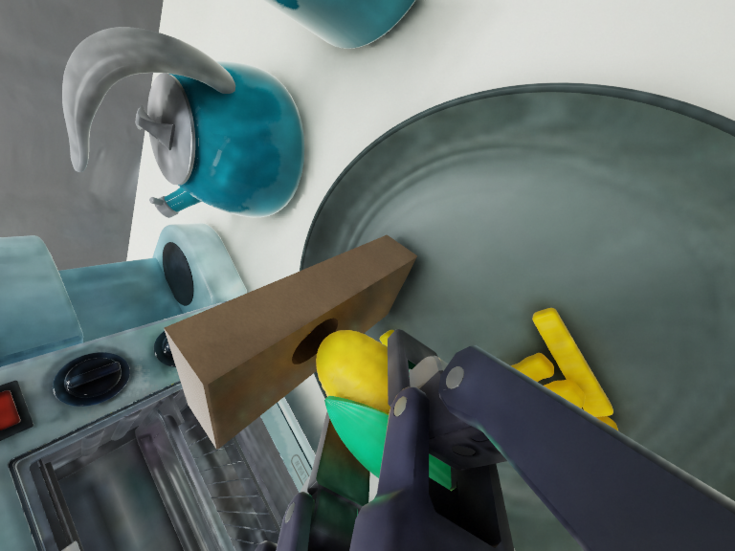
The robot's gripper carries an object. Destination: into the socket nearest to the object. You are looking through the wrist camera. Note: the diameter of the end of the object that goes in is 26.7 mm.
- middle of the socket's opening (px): (316, 341)
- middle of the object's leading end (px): (325, 339)
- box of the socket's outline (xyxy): [291, 318, 337, 364]
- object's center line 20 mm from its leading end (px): (356, 370)
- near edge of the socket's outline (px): (308, 333)
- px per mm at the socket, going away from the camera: 0.7
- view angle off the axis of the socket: 70.2°
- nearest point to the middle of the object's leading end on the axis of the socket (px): (320, 345)
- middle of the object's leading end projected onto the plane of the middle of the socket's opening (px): (320, 334)

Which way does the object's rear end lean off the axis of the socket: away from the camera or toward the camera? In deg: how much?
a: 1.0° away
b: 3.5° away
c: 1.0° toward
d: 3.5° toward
b

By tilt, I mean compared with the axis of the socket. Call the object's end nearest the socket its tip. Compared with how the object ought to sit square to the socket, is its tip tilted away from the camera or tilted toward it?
Toward it

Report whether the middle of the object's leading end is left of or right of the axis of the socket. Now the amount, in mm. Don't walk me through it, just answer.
3 mm right

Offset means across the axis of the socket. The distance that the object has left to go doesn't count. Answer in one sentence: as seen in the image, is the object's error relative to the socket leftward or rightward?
Its error is rightward.

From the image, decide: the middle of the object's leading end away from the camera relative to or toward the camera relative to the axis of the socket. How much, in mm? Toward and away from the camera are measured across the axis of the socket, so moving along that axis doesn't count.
2 mm toward
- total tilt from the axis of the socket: 3.6°
